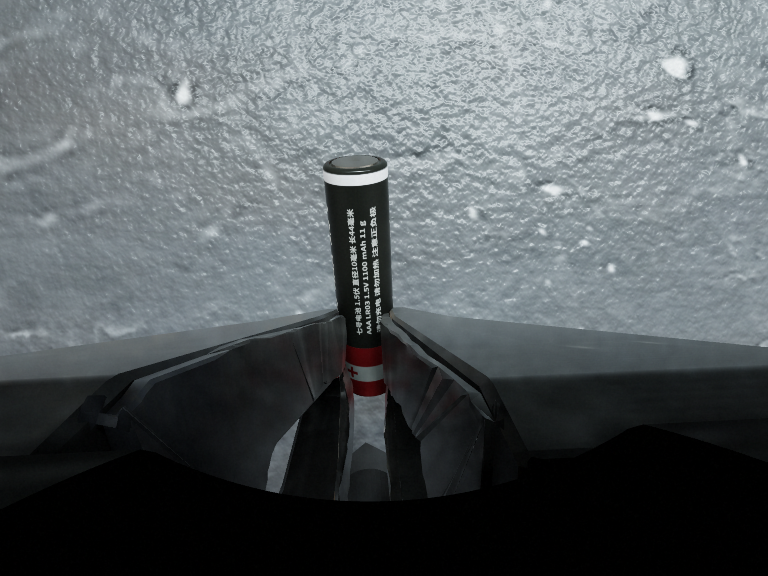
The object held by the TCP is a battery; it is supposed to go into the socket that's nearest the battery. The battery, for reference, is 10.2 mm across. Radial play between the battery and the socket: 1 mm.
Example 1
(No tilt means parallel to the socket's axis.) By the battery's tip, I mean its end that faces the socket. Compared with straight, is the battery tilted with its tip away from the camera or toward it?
It's tilted with its tip away from the camera.

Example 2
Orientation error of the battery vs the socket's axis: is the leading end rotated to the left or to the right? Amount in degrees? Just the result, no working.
right, 0.6 deg

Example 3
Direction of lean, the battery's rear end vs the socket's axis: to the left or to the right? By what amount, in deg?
left, 0.6 deg

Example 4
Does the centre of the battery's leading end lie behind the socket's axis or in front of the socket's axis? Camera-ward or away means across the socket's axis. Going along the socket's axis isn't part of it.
in front

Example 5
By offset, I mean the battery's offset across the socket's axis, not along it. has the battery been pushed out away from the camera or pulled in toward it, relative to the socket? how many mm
pulled in toward the camera, 2 mm

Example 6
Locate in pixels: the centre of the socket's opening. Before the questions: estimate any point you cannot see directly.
(368, 488)

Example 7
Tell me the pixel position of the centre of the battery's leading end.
(370, 385)

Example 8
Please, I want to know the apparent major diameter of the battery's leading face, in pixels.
50 px

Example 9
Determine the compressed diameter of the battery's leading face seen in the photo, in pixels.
32 px

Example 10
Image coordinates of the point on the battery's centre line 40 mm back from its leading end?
(356, 189)

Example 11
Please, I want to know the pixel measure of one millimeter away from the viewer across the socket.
3.3

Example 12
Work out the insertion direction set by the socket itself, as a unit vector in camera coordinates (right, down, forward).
[0.04, 0.93, 0.36]

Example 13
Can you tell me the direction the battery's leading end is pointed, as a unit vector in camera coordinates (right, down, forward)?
[0.04, 0.88, 0.47]

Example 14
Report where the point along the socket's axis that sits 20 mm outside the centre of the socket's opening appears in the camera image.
(363, 412)

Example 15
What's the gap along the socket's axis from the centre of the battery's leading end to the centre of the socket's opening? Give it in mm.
28 mm

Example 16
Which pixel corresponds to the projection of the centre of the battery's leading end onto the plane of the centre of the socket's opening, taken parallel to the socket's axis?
(377, 494)
